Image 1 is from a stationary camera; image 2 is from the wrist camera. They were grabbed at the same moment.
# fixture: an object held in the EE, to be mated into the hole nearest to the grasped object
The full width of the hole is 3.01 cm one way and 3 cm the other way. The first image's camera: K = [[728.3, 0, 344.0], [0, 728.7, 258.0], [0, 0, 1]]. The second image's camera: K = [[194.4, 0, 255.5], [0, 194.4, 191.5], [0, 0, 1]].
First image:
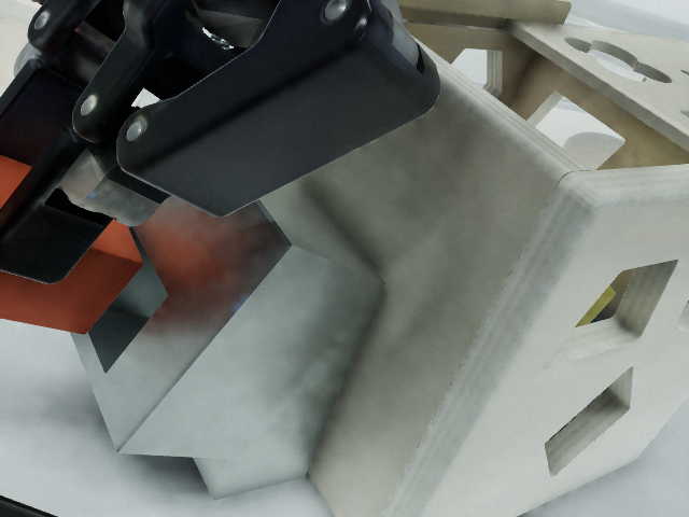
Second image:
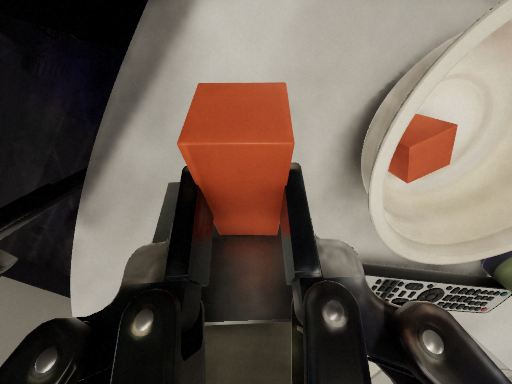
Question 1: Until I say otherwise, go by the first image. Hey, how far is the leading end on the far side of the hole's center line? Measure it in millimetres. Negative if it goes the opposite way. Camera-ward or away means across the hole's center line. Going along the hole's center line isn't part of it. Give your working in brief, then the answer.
The first image: leading end at [100, 265], hole at [118, 298]
The second image: leading end at [249, 209], hole at [225, 211]
Let g be the gap along the axis, d the offset away from the first image's camera, and s the offset downward in the first image
s ≈ -7.6 mm
In the first image it looks 7.3 mm out along the axis: 0.82 g + 0.57 d + 0.01 s = 7.3
In the second image it looks 12.0 mm across the axis (right is positive): 0.96 d - 0.27 s = 12.0
Solving: g = 1.8 mm, d = 10.4 mm
=> 10.4

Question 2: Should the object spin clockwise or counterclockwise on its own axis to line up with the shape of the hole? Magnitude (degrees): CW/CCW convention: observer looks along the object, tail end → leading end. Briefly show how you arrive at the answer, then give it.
Across its leading end, its midline runs from [72, 299] to [130, 229]
Matched to the hole, that would run from [73, 301] to [129, 227]
So it's rolled about 3° clockwise
=> counterclockwise, 3 degrees

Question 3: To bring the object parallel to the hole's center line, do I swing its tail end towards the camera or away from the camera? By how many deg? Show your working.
Leading end at [100, 265]
10 mm back along its center line: [70, 256]
If it were straight, that would be at [70, 256]
The difference has a component of 0.0 px towards the camera
At about 1.95 px/mm, that's 0.0 / 1.95 = 0.0 mm
Its tail end leans asin(0.0 / 10) = 0° that way
=> 0 degrees

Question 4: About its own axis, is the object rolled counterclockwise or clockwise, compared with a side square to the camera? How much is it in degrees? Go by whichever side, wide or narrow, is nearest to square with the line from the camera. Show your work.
Across its leading end, its midline runs from [72, 299] to [130, 229]
Square to the camera, that would run from [84, 314] to [116, 217]
So it's rolled about 35° clockwise
=> clockwise, 35 degrees

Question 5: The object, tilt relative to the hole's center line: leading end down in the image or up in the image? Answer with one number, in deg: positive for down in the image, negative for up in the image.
0
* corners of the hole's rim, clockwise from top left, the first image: [131, 225], [168, 295], [105, 374], [74, 300]
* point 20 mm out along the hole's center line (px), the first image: [54, 282]
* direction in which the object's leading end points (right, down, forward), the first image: [0.59, 0.25, 0.77]
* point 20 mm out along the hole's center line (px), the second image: [219, 190]
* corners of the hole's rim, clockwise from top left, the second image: [201, 189], [252, 187], [254, 236], [194, 238]
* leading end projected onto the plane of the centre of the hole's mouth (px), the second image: [249, 211]
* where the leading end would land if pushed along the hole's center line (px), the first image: [106, 266]
